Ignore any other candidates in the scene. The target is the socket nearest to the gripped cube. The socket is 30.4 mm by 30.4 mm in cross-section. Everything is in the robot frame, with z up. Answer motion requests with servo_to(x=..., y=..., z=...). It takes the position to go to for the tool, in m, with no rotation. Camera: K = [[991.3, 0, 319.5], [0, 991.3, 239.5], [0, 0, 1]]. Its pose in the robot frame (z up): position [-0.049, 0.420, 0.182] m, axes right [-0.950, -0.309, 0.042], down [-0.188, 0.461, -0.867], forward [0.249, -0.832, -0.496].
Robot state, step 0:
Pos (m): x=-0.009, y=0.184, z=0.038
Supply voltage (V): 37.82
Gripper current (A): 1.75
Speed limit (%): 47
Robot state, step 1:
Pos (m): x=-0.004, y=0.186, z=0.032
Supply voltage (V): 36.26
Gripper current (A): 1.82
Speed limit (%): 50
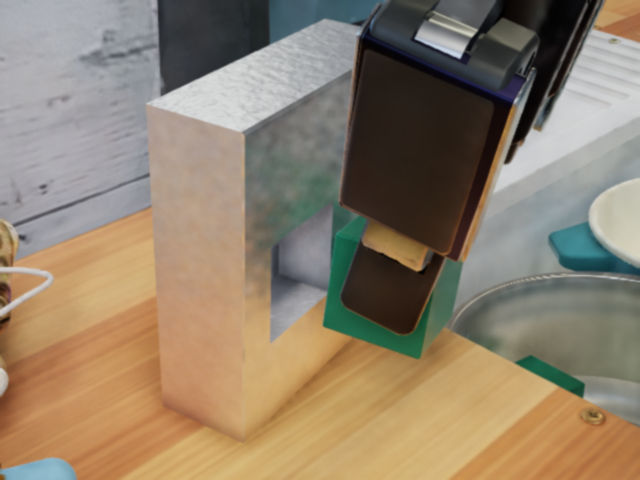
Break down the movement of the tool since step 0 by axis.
x=0.005, y=0.002, z=-0.006

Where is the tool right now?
x=-0.004, y=0.186, z=0.032

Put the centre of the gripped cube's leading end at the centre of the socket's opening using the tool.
servo_to(x=0.005, y=0.203, z=0.037)
